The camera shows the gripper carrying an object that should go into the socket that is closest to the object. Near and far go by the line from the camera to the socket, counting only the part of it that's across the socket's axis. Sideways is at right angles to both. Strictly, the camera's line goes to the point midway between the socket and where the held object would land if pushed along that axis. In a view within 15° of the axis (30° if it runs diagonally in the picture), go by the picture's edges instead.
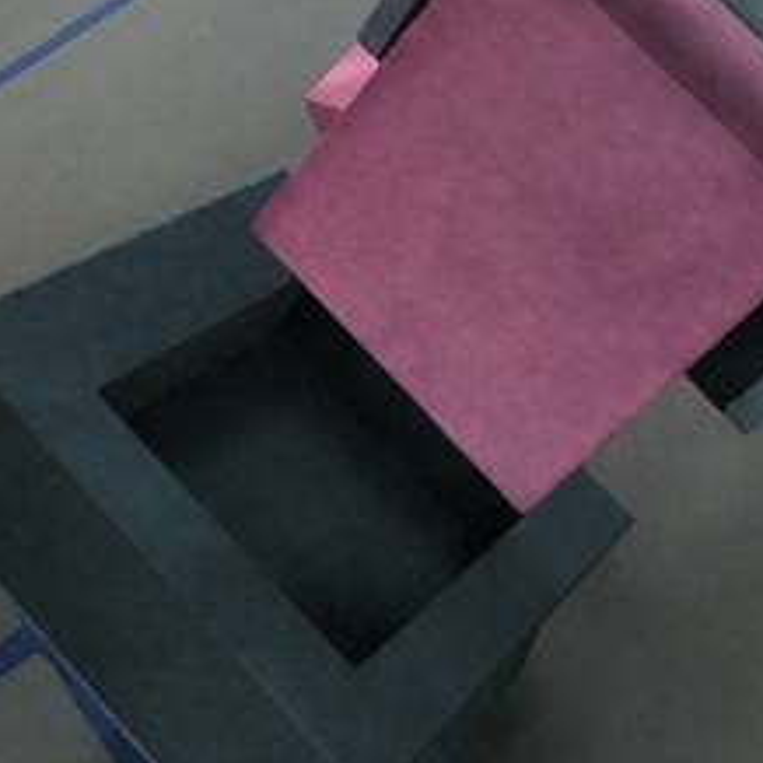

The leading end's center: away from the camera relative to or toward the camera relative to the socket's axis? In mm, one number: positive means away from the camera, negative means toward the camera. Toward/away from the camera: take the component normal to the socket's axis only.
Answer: 4.5
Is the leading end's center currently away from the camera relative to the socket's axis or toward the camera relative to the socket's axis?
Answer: away
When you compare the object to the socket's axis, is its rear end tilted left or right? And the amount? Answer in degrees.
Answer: right, 3 deg
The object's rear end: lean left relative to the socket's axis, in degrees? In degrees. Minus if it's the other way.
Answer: -3
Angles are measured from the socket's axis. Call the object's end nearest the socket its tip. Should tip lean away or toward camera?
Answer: away
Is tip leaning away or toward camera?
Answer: toward
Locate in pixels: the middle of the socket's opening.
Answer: [335, 447]
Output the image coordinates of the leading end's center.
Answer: [460, 326]
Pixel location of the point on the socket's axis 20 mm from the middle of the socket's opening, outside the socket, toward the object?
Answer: [389, 380]
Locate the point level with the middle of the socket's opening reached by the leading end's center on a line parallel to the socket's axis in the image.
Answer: [362, 445]
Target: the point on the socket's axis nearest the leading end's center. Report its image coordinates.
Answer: [433, 326]
